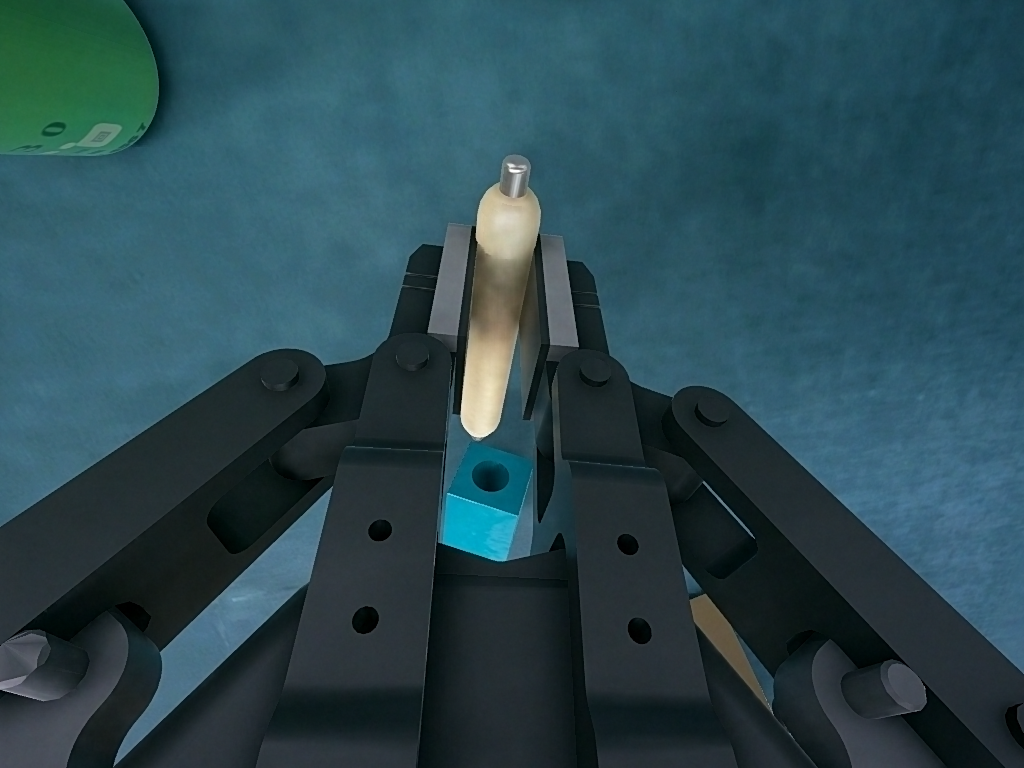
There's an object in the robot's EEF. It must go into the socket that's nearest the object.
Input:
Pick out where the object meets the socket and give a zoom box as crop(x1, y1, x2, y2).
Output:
crop(320, 270, 590, 540)
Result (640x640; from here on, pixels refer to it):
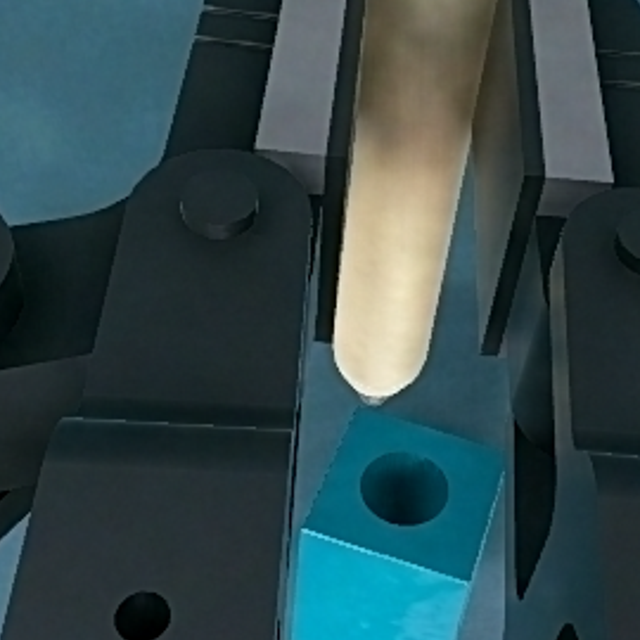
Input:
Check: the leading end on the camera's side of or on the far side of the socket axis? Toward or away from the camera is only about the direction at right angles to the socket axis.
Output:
Camera's side
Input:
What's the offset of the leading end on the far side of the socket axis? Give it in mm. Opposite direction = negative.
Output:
-3
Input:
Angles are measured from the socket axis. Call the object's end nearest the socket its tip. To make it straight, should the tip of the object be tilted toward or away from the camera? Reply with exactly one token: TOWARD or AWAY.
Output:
TOWARD
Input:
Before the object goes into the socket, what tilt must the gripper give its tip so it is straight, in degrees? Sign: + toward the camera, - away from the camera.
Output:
+9.1°
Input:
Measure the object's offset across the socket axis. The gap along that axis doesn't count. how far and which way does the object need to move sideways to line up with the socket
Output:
7 mm right
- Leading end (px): (373, 396)
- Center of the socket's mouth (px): (404, 487)
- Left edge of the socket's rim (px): (360, 480)
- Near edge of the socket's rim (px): (399, 525)
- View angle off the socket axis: 36.0°
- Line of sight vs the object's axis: 31.0°
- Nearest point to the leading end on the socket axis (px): (422, 389)
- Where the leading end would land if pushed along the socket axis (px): (359, 495)
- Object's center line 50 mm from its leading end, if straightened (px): (412, 117)
